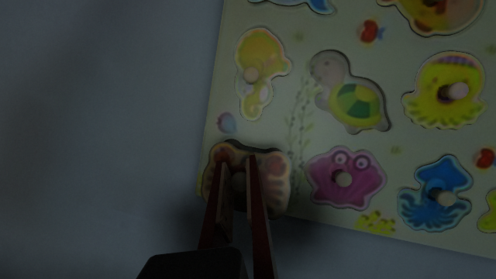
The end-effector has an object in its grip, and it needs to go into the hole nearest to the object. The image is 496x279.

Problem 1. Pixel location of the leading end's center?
[246, 178]
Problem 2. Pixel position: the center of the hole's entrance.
[249, 168]
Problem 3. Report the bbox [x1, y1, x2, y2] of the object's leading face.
[202, 142, 291, 217]
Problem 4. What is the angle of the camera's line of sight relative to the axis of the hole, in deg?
16.5°
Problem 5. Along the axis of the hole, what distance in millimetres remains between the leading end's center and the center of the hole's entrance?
Hard to tell from this far: roughly 27 to 45 mm. A closer look would help.
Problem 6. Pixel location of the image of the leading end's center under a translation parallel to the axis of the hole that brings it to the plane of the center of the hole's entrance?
[250, 165]
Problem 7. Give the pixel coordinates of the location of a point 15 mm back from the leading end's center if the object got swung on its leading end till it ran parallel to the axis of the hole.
[244, 186]
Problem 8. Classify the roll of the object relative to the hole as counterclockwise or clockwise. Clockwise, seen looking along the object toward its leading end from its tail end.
Counterclockwise
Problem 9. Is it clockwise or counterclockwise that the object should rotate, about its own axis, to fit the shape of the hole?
Clockwise
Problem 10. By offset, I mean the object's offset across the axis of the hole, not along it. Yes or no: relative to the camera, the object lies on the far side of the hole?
No
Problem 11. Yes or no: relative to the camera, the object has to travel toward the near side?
No
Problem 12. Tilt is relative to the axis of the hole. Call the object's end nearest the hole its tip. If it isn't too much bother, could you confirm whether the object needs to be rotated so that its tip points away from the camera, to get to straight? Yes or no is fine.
No
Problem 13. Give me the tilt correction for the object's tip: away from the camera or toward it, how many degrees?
Toward the camera, 12.7°
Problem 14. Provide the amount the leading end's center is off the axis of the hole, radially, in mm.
3 mm
